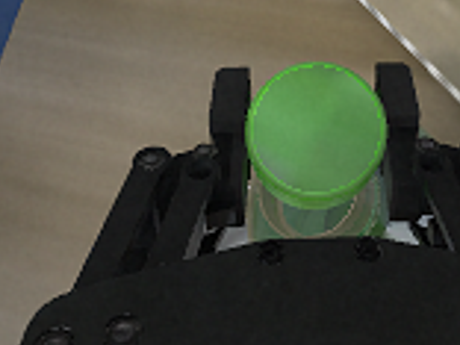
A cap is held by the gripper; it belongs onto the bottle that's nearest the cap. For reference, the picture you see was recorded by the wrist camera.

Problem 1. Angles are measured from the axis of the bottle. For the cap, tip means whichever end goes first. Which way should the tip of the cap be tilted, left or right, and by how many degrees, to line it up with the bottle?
Right, 15 degrees
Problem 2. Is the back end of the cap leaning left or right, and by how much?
Right, 15°
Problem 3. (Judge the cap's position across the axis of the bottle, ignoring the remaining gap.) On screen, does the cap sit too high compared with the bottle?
Yes
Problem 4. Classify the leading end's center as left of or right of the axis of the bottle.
Right
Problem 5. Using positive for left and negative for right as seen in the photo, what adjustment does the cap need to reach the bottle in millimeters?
+2.6 mm
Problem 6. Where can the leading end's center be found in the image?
(314, 142)
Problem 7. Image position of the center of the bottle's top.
(309, 186)
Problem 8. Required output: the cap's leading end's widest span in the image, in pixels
132 px
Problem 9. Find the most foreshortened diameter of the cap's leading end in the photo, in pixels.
131 px
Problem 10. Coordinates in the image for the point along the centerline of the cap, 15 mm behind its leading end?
(314, 128)
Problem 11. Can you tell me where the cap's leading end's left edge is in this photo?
(248, 142)
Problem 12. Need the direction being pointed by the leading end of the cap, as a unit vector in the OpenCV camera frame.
[0.00, 0.35, 0.94]
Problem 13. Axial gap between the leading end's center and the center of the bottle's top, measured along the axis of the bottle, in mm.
4.7 mm
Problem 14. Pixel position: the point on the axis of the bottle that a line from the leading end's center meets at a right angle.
(303, 183)
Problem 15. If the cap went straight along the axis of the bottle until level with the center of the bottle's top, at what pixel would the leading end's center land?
(319, 145)
